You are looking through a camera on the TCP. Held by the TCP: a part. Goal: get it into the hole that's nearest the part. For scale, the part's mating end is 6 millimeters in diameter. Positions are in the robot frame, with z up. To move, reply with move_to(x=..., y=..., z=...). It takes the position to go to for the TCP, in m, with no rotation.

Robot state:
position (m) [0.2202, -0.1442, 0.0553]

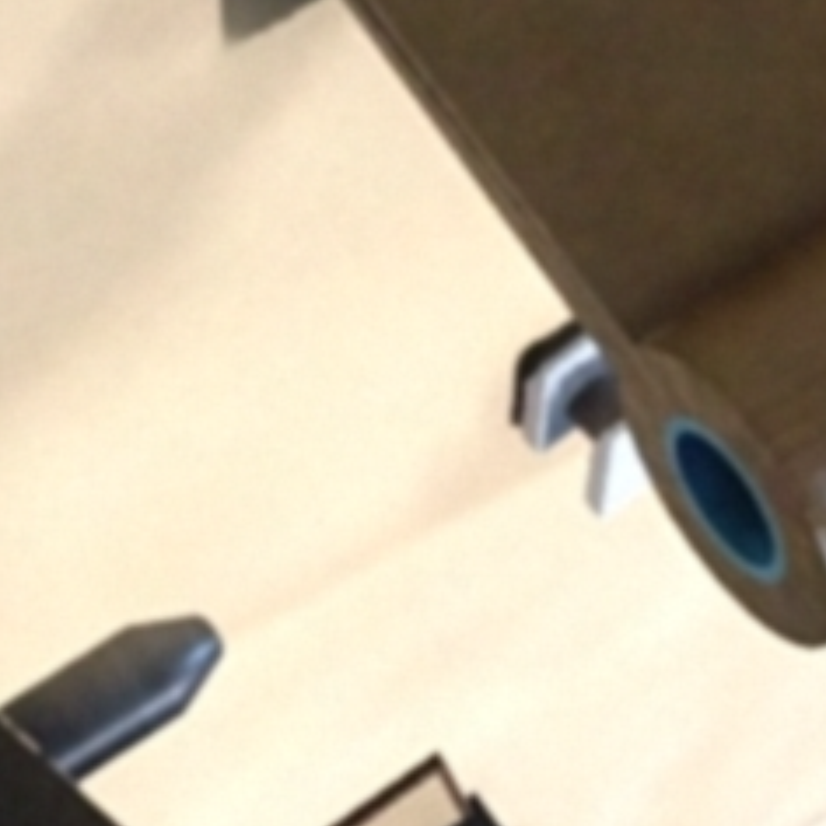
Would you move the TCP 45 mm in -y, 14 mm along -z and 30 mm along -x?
move_to(x=0.1902, y=-0.1892, z=0.0413)
